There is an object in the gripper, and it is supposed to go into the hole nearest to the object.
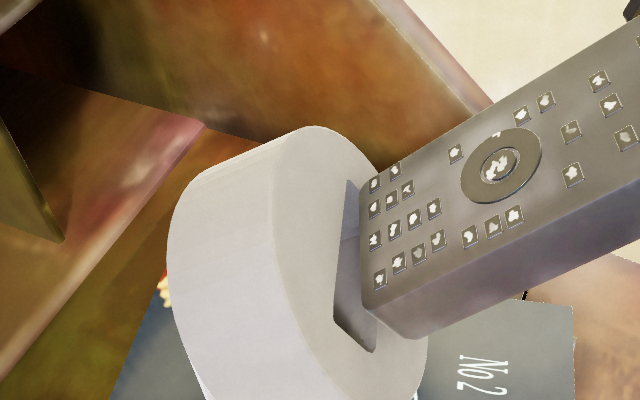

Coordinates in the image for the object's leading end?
[379, 262]
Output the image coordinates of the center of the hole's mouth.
[360, 263]
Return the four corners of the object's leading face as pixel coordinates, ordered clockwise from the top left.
[356, 189], [394, 223], [404, 343], [359, 311]
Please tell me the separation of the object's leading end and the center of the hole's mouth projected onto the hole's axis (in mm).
4.2
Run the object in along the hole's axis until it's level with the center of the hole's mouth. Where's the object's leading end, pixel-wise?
[368, 265]
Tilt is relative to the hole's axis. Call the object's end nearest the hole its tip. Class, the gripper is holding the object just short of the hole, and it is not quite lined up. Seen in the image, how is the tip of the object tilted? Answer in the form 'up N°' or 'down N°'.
down 10°
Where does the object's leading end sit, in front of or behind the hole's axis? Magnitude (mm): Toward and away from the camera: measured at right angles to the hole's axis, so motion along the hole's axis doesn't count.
5.2 mm behind
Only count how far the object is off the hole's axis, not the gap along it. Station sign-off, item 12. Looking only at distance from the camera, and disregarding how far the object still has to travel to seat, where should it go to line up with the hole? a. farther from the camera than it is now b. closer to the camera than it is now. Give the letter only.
b
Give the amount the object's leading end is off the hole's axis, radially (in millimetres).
5.5
